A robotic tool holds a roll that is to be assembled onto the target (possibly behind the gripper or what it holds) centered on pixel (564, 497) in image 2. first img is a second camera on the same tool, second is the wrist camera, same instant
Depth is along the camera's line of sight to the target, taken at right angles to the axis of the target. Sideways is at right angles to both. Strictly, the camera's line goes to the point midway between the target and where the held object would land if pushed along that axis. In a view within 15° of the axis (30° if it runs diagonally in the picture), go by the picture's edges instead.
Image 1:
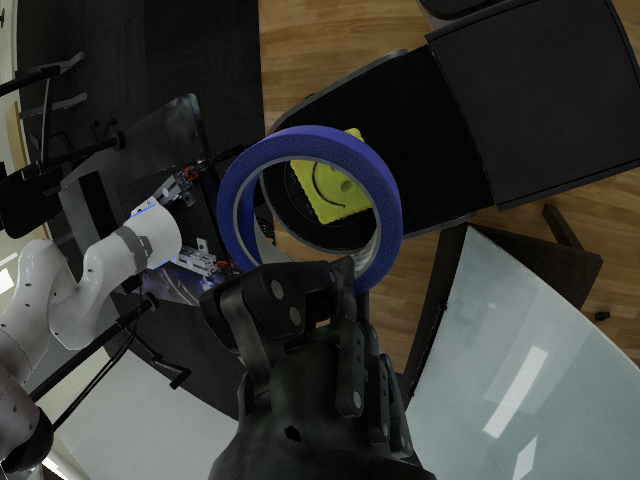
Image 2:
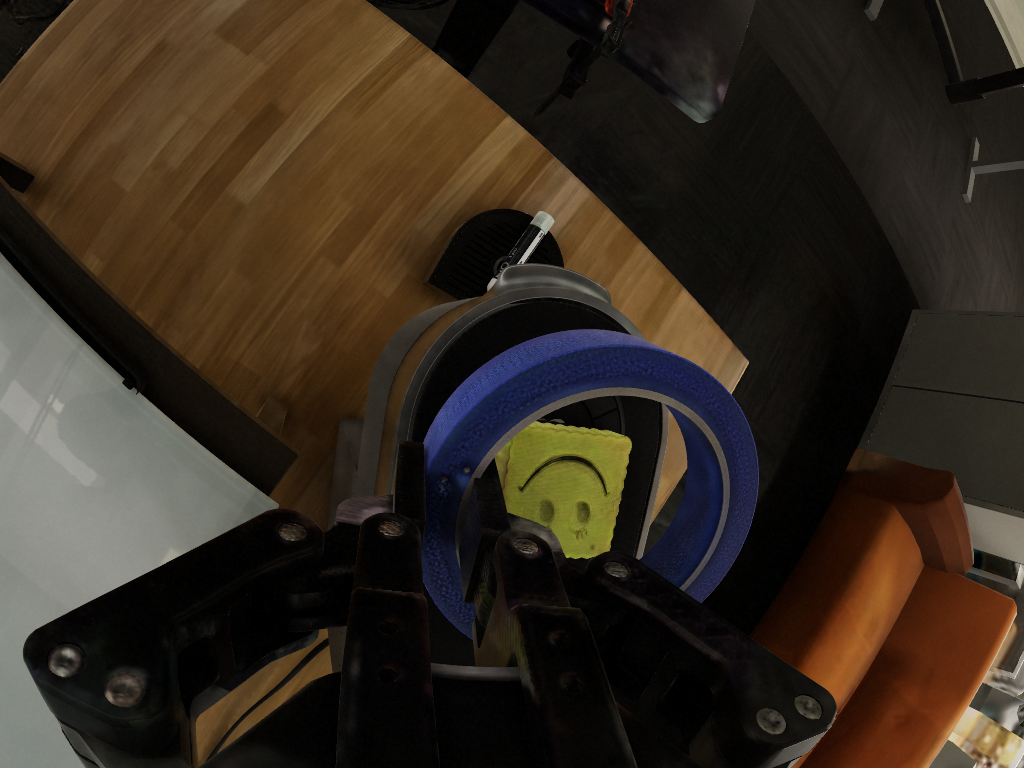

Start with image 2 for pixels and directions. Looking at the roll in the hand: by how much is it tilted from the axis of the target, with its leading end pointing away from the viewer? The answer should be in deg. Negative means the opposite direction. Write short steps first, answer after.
Leading end at [578, 491]
20 mm back along its center line: [598, 522]
If it were straight, that would be at [611, 510]
The difference has a component of 4.0 px toward the viewer
At about 2.78 px/mm, that's 4.0 / 2.78 = 1.4 mm
Its tail end leans asin(1.4 / 20) = 4° that way, so its leading end points away from the viewer
Answer: 4

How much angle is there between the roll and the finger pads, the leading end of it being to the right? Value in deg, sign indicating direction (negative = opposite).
0

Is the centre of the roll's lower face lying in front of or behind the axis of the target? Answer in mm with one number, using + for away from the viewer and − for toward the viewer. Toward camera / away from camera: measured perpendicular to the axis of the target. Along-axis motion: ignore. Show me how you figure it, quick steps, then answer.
Image 2: leading end at [578, 491], target at [564, 497]
Image 1: leading end at [313, 211], target at [334, 180]
Let g be the gap along the axis, d the offset away from image 2's camera, and s the offset downward in image 2
s ≈ -4.1 mm
In image 2 it looks 2.5 mm out along the axis: 0.53 g + 0.85 d + 0.02 s = 2.5
In image 1 it looks 20.5 mm out along the axis: 0.47 g - 0.48 d - 0.74 s = 20.5
Solving: g = 24.6 mm, d = -12.3 mm
Answer: -12.3
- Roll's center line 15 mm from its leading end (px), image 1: [307, 222]
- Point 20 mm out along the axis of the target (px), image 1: [321, 189]
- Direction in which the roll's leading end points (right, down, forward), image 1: [0.20, -0.50, 0.84]
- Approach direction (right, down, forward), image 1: [0.43, -0.43, 0.80]
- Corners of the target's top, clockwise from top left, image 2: [512, 422], [634, 436], [609, 559], [488, 559]
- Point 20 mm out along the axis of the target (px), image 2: [591, 514]
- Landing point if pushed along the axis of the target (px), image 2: [546, 472]
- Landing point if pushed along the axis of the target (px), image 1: [330, 198]
